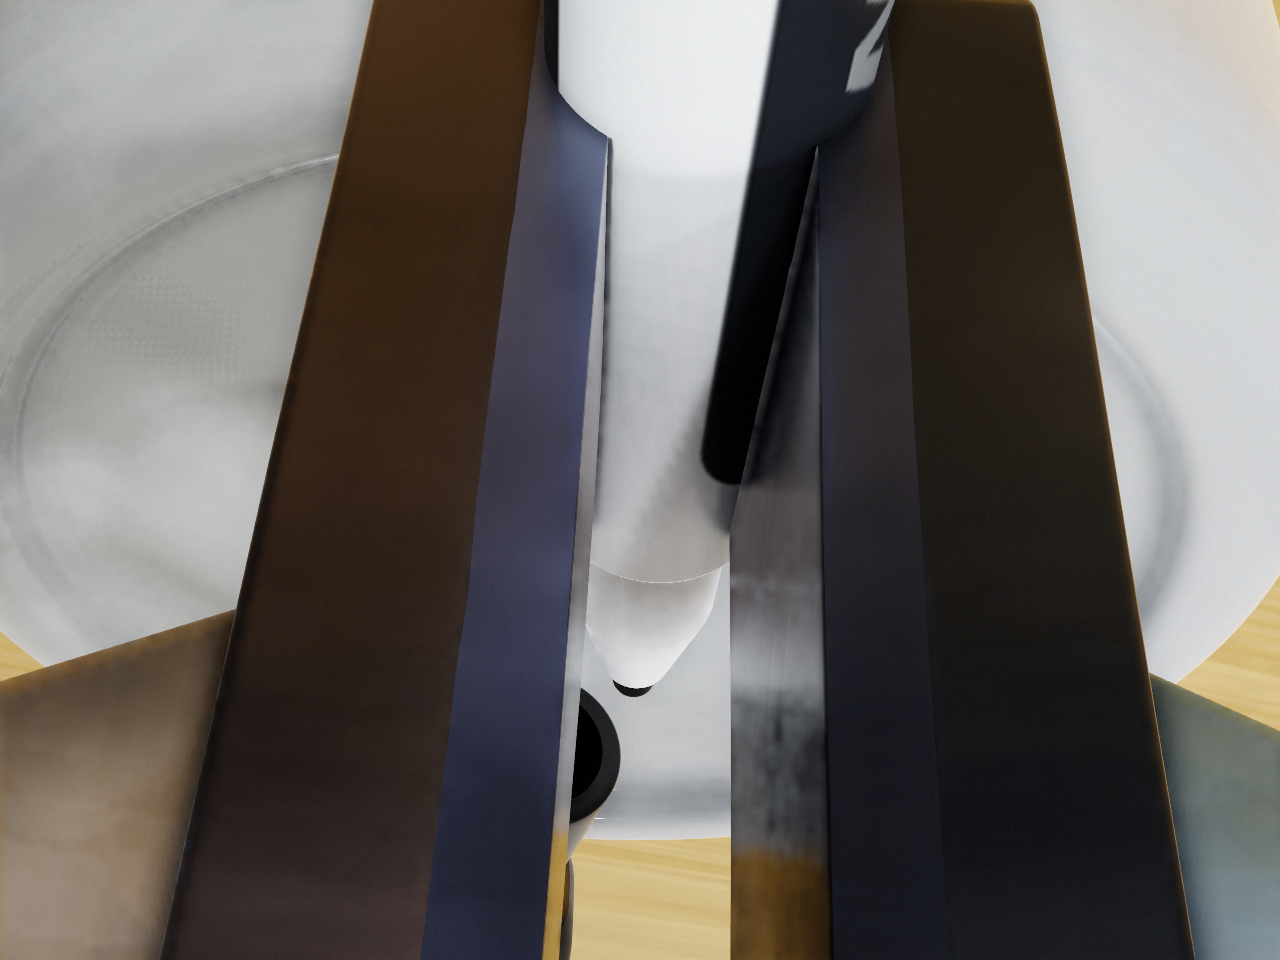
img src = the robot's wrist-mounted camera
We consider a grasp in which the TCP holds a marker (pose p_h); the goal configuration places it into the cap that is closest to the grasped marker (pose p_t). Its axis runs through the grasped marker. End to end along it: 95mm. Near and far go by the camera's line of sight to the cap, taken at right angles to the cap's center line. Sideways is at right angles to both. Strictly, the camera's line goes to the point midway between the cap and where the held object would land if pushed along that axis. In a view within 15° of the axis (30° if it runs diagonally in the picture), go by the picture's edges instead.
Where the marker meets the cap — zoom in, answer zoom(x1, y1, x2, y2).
zoom(360, 310, 1010, 960)
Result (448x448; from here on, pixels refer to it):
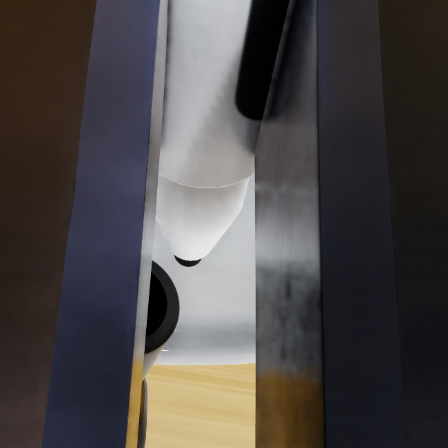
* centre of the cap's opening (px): (125, 299)
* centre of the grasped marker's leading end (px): (187, 261)
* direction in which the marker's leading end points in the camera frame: [-0.06, 0.54, 0.84]
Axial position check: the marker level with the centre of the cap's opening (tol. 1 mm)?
no
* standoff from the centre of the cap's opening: 5.8 mm
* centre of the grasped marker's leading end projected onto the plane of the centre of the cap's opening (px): (169, 292)
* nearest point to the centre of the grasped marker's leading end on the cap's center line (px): (140, 268)
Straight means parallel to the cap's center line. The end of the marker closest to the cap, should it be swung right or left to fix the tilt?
It should be swung left.
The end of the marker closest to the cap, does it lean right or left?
It leans right.
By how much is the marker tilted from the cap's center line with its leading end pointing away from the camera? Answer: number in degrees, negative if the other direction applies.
+9
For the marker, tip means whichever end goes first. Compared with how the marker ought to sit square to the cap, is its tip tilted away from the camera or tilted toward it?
Away from the camera
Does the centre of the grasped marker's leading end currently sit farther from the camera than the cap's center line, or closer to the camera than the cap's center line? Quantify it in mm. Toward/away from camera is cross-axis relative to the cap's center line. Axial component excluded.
2.7 mm farther
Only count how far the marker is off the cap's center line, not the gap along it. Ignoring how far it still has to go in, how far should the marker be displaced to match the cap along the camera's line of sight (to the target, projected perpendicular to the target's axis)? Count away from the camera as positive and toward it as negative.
-2.7 mm
